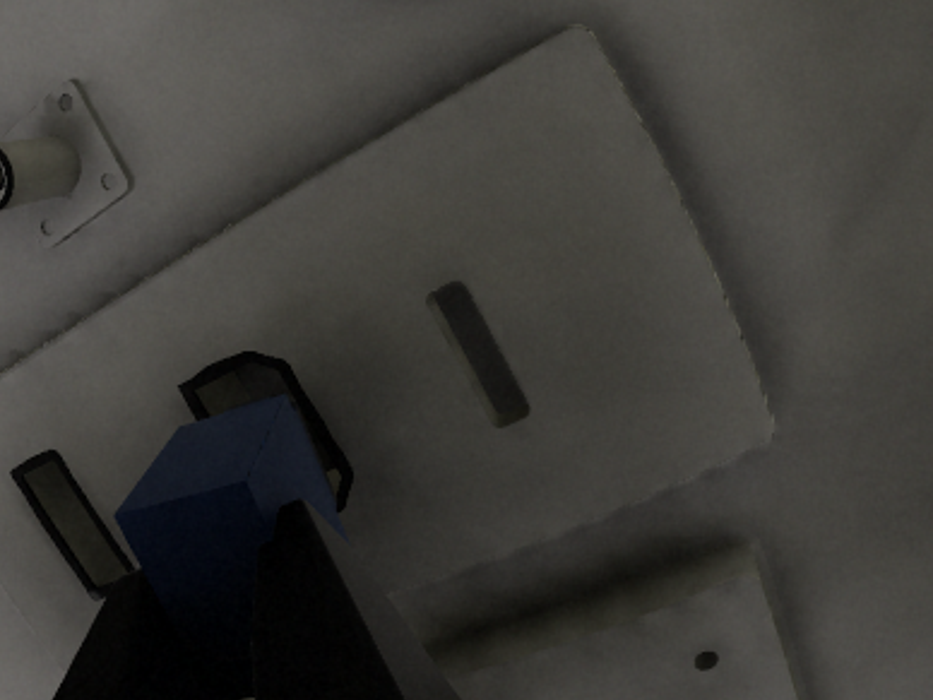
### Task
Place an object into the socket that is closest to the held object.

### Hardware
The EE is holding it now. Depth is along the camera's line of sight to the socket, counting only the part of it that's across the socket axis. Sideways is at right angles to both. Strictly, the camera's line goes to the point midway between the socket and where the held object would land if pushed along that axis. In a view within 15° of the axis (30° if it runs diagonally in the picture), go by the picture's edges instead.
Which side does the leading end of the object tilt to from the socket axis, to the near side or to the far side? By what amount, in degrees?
Far side, 6°

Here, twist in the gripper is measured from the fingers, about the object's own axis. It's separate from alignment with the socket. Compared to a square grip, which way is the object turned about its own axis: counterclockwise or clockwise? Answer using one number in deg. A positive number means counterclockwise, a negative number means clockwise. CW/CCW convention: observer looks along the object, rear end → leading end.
-9

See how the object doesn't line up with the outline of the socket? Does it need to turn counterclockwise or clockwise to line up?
counterclockwise

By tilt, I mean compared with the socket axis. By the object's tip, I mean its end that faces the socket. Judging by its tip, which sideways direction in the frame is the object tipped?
Left

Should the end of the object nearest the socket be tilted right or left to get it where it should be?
right

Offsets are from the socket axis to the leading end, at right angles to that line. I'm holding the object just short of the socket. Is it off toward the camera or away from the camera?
It's off toward the camera.

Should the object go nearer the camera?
No

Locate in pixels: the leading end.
(285, 462)

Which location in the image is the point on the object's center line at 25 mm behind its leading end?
(235, 593)

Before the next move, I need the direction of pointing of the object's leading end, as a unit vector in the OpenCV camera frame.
[0.14, -0.23, 0.96]

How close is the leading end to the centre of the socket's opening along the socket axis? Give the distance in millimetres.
5.0 mm

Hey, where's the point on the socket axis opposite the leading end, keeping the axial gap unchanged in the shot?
(255, 460)

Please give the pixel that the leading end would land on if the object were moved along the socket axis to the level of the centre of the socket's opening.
(299, 443)
